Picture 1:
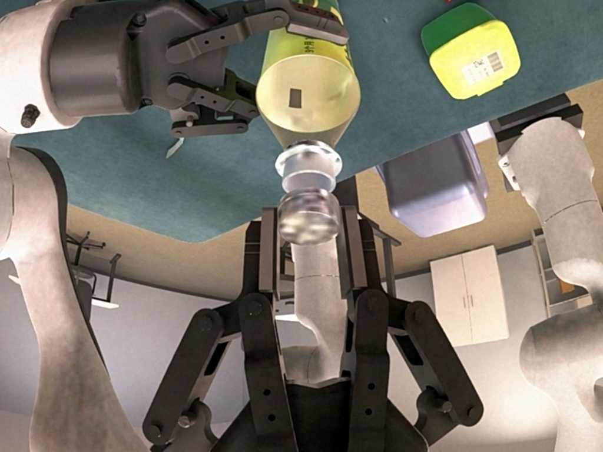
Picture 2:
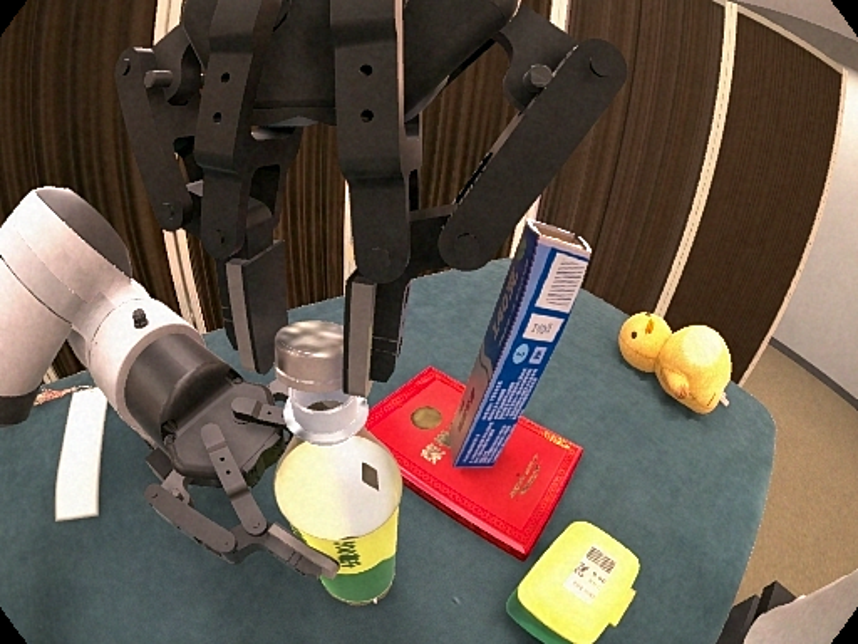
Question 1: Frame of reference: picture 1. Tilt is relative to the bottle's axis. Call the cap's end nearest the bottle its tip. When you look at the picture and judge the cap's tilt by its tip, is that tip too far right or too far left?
The tip is too far left.

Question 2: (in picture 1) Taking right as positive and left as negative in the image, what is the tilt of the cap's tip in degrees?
-2°

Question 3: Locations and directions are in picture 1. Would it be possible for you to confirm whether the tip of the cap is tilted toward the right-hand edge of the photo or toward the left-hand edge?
It is tilted toward the left-hand edge.

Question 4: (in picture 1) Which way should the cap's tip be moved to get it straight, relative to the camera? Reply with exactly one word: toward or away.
toward

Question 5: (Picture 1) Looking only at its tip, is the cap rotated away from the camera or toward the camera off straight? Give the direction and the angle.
Away from the camera, 12°

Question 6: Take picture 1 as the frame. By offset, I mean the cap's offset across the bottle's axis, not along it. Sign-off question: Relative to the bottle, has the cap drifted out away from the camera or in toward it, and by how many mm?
Out away from the camera, 3 mm

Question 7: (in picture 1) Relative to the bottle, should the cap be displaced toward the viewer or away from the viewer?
Toward the viewer

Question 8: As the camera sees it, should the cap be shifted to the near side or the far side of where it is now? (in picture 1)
the near side
